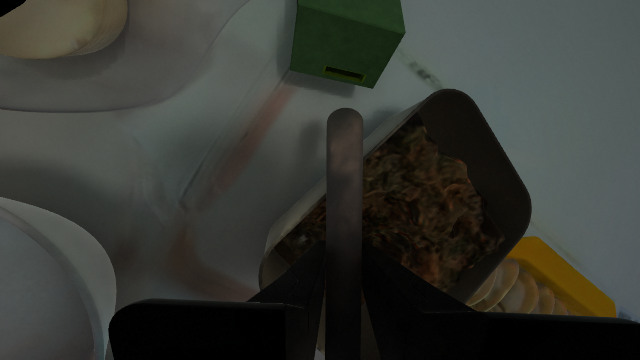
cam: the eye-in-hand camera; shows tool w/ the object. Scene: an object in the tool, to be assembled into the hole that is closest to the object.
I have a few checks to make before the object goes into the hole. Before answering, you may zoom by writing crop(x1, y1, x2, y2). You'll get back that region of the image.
crop(220, 20, 440, 240)
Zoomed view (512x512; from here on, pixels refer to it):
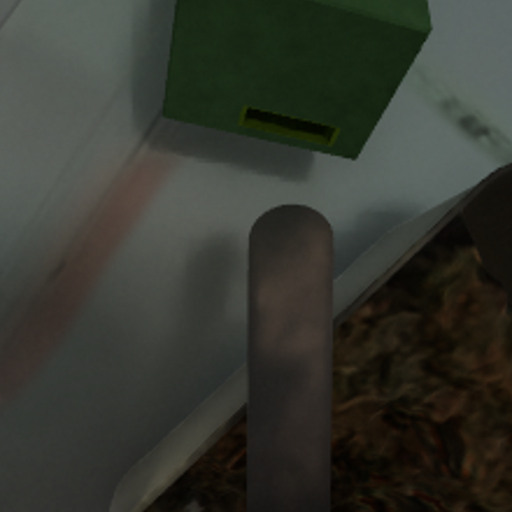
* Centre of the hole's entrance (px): (289, 126)
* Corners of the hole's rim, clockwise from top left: (247, 107), (336, 128), (328, 144), (242, 125)
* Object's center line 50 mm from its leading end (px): (289, 389)
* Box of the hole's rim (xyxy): [242, 107, 336, 144]
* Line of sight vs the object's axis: 50°
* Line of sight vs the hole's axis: 41°
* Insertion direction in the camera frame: [0.05, -0.91, 0.40]
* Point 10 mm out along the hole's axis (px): (289, 152)
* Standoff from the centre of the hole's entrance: 0.0304 m
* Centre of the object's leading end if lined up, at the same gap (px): (289, 211)
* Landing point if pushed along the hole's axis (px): (291, 119)

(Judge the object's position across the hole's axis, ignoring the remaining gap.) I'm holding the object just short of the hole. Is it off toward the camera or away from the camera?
It's off toward the camera.

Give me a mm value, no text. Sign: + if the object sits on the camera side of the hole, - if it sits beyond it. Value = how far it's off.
2.4

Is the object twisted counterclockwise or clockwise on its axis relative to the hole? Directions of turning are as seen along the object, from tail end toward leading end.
Counterclockwise

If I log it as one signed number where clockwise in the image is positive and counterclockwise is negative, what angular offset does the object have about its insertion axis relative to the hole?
-19°

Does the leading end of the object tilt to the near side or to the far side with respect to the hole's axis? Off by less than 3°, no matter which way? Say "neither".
neither

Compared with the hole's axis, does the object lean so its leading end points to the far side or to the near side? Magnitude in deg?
Near side, 1°
